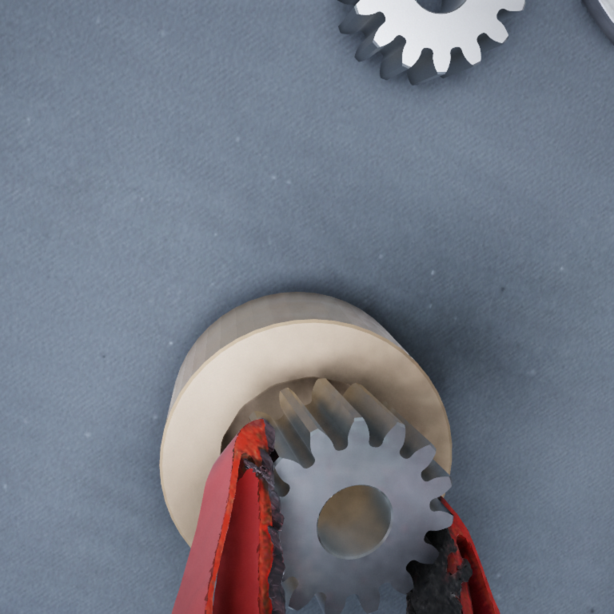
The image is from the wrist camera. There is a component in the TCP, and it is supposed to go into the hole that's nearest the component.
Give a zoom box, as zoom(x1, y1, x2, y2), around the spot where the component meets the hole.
zoom(170, 250, 500, 580)
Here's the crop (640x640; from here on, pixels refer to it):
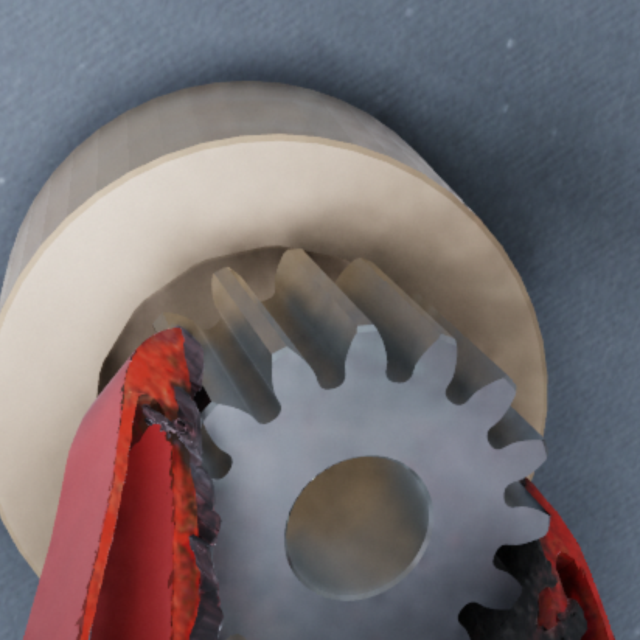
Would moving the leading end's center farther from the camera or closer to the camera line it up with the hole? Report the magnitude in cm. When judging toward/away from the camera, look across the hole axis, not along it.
0.30 cm farther
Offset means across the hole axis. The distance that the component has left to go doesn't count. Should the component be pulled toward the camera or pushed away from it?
pushed
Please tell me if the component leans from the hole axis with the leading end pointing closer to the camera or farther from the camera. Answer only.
Closer
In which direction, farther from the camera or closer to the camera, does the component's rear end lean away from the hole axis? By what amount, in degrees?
3.4° farther
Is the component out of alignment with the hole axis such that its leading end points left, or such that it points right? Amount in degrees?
8.4° left
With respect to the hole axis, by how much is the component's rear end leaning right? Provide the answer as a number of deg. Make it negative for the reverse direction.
+8.4
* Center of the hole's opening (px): (270, 415)
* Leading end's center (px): (289, 422)
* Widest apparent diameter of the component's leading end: 364 px
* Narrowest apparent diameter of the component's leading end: 319 px
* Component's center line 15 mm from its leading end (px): (328, 480)
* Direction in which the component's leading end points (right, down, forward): [-0.26, -0.21, 0.94]
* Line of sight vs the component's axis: 29.4°
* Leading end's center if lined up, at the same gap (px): (279, 450)
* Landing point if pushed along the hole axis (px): (279, 388)
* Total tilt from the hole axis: 9.0°
